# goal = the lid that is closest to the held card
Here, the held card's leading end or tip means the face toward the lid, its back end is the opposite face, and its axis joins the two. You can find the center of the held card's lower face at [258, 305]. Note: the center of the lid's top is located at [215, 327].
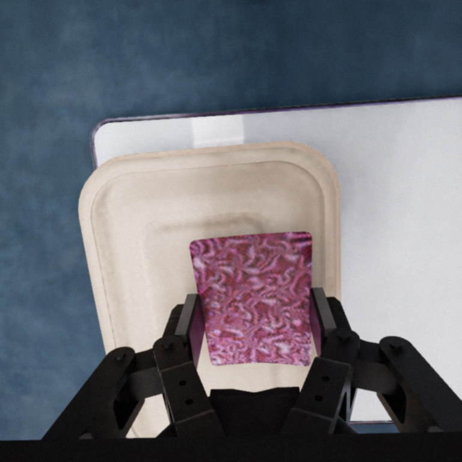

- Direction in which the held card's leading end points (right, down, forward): [0.03, -0.52, 0.85]
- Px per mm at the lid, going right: 1.8
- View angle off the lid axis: 31.5°
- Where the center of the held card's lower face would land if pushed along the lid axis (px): [258, 295]
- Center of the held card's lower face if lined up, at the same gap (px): [213, 338]
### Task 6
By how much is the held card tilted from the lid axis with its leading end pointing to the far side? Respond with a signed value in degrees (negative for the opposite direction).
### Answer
-14.0
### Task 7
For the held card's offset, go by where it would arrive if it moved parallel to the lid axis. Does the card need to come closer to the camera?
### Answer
No.
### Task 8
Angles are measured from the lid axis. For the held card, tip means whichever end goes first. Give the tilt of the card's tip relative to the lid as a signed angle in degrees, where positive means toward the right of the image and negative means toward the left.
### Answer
-3.1°
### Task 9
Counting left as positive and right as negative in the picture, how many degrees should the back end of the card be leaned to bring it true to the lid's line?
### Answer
3.1°
